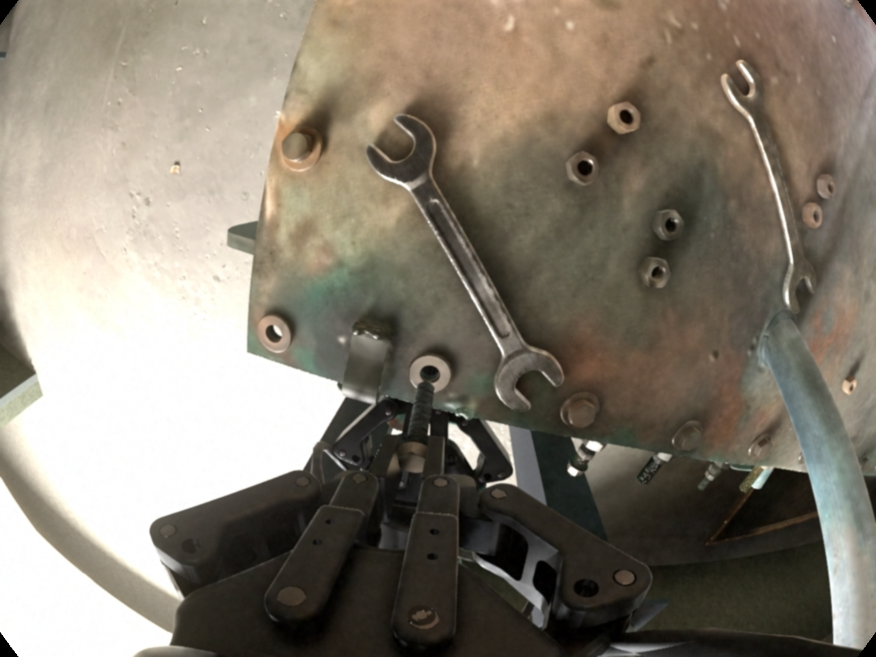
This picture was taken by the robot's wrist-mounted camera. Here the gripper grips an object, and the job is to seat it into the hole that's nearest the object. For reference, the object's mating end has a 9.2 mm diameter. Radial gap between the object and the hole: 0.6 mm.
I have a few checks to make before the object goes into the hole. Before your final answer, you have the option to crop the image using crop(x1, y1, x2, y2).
crop(380, 340, 480, 440)
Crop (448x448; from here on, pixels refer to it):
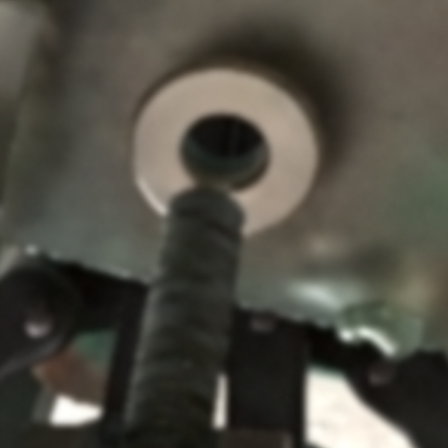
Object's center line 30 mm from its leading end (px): [170, 419]
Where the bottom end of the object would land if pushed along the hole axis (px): [219, 153]

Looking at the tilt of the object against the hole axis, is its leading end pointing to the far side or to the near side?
Near side

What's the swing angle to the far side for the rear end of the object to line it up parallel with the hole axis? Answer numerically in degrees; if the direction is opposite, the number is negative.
-16
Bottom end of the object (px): [206, 210]
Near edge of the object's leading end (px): [213, 182]
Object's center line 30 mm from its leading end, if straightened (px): [171, 357]
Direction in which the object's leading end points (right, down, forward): [0.09, -0.58, 0.81]
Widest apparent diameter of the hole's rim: 93 px
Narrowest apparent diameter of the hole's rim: 81 px
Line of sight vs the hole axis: 27°
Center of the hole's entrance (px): [224, 153]
